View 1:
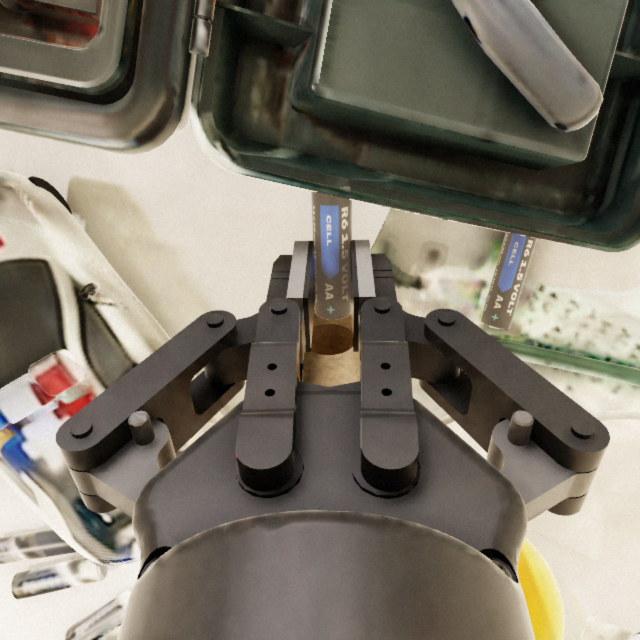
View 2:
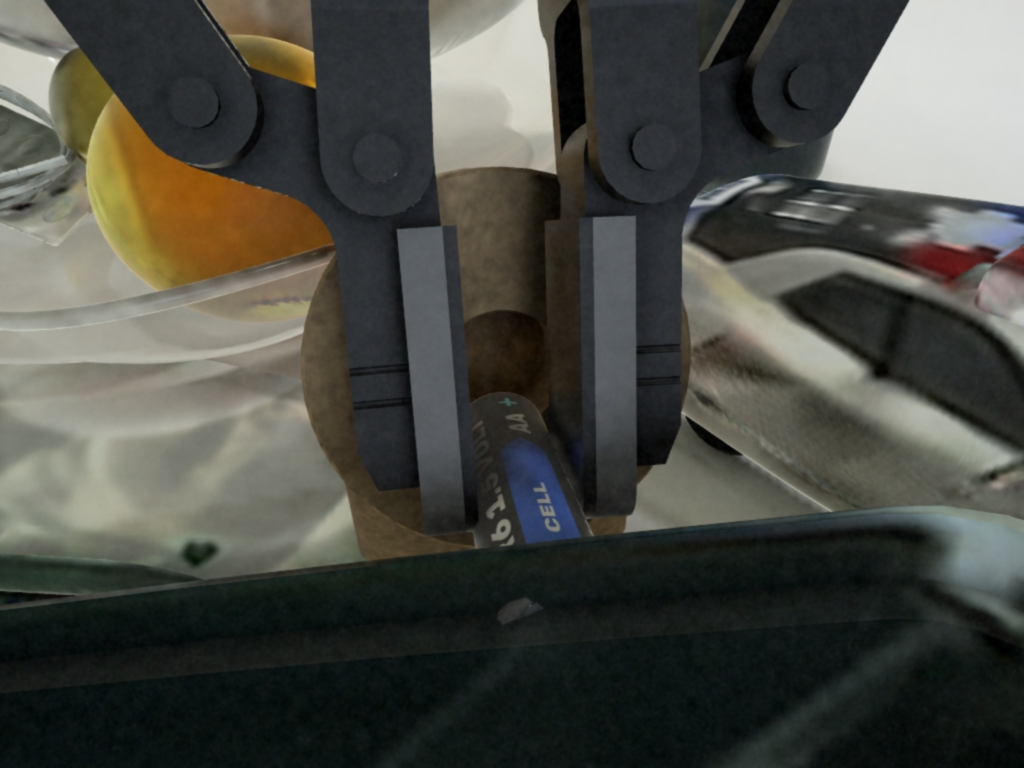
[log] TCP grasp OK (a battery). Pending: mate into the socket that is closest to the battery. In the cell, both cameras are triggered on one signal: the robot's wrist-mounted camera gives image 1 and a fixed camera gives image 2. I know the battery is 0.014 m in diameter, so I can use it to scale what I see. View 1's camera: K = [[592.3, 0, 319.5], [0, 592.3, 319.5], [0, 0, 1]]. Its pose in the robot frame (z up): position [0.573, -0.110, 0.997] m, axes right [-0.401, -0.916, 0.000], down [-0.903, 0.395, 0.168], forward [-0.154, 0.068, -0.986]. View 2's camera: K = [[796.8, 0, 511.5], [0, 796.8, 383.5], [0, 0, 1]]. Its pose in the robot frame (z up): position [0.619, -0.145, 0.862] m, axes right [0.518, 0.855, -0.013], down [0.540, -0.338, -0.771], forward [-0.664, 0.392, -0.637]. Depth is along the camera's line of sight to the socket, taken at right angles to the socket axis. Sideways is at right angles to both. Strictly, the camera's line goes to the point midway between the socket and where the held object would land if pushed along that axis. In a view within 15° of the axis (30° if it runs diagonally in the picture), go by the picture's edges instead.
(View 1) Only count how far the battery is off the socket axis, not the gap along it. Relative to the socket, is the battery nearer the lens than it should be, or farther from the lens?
Farther

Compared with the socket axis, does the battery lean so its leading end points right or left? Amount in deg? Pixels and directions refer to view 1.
1° right

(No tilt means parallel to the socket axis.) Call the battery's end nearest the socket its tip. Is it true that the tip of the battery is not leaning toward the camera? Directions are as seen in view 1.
No

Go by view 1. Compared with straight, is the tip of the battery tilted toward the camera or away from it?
The tip is tilted 7° toward the camera.

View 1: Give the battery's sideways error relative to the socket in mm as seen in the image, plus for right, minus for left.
+1.6 mm

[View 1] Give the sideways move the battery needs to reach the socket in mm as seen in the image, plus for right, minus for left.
-1.6 mm
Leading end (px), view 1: x=333, y=314
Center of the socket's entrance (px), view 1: x=329, y=338
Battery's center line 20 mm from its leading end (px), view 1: x=332, y=265
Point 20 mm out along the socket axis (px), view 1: x=328, y=292
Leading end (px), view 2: x=498, y=429
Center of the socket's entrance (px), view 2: x=502, y=370
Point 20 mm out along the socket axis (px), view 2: x=519, y=405
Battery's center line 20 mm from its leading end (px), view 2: x=518, y=492
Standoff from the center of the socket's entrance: 5.5 mm
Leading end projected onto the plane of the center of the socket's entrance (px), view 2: x=495, y=418
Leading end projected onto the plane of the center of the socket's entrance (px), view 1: x=333, y=326
